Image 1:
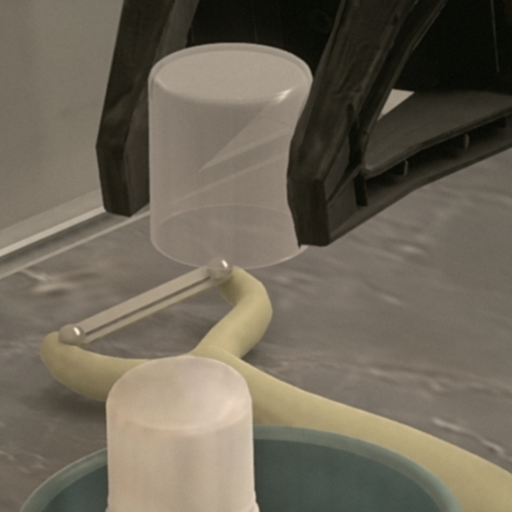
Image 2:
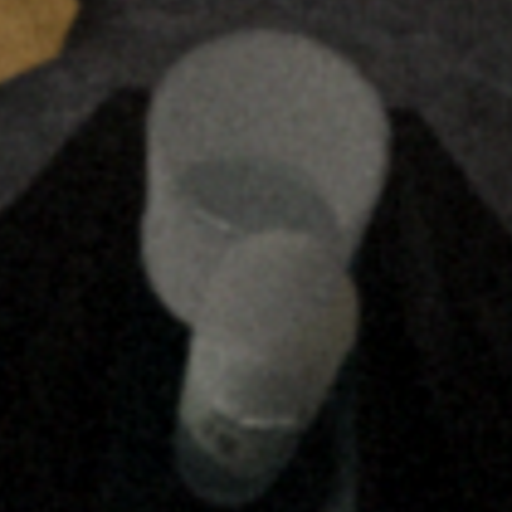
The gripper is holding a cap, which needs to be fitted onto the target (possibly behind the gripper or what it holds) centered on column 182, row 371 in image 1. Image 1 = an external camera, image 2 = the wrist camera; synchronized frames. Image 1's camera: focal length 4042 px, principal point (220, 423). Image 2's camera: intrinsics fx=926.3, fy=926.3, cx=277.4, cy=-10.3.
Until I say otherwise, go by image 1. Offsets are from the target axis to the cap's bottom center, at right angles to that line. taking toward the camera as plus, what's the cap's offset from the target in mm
+1.4 mm

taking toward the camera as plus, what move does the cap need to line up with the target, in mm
-1.4 mm

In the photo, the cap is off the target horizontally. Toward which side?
The right side
